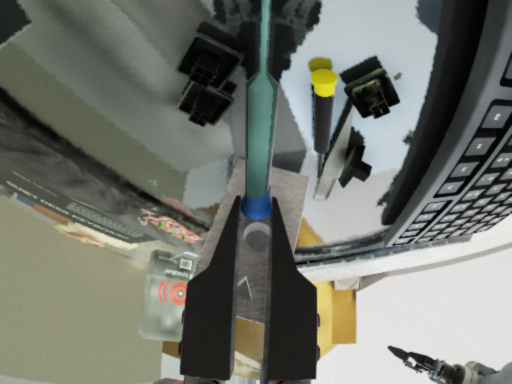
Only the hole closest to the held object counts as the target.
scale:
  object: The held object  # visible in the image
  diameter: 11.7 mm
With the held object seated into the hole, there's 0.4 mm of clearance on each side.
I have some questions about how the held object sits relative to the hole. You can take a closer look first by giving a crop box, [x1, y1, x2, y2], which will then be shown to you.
[160, 120, 350, 310]
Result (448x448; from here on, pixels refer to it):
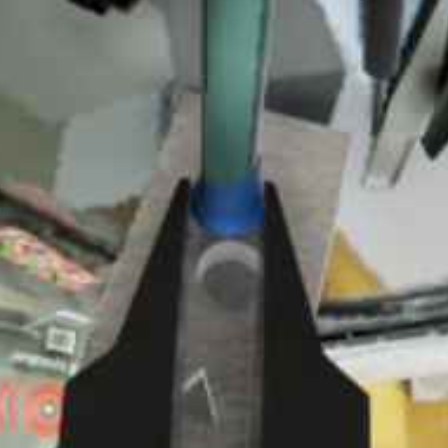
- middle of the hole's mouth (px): (231, 272)
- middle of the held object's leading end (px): (227, 208)
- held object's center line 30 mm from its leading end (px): (236, 47)
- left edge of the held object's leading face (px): (189, 204)
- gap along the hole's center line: 18.4 mm
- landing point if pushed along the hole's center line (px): (224, 249)
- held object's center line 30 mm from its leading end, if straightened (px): (237, 93)
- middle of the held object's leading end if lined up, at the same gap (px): (236, 235)
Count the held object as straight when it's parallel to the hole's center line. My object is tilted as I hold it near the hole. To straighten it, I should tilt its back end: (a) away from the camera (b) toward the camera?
b
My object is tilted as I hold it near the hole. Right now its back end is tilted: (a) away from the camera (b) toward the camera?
a
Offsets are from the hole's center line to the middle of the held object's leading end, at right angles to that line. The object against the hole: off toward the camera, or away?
away
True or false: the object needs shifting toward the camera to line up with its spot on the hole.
True
